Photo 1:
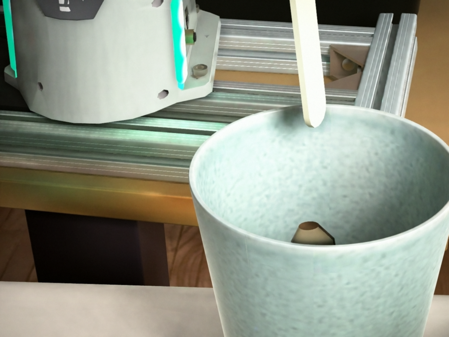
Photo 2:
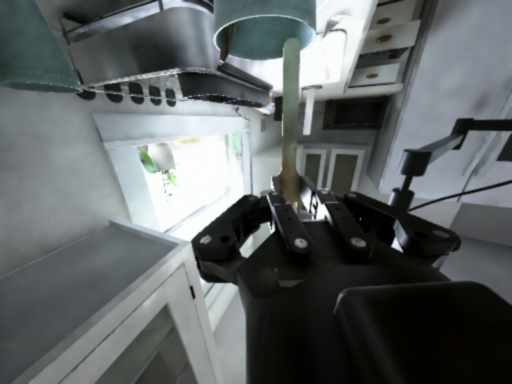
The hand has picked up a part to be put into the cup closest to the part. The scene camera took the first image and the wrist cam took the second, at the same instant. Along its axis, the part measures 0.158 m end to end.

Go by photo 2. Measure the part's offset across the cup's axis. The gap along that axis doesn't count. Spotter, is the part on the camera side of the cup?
Yes
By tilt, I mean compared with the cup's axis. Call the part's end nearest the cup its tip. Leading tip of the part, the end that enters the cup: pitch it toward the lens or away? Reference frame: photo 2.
Toward the lens
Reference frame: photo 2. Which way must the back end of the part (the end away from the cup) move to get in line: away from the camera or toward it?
Away from the camera
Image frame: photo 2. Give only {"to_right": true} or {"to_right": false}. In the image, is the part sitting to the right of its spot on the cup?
{"to_right": true}
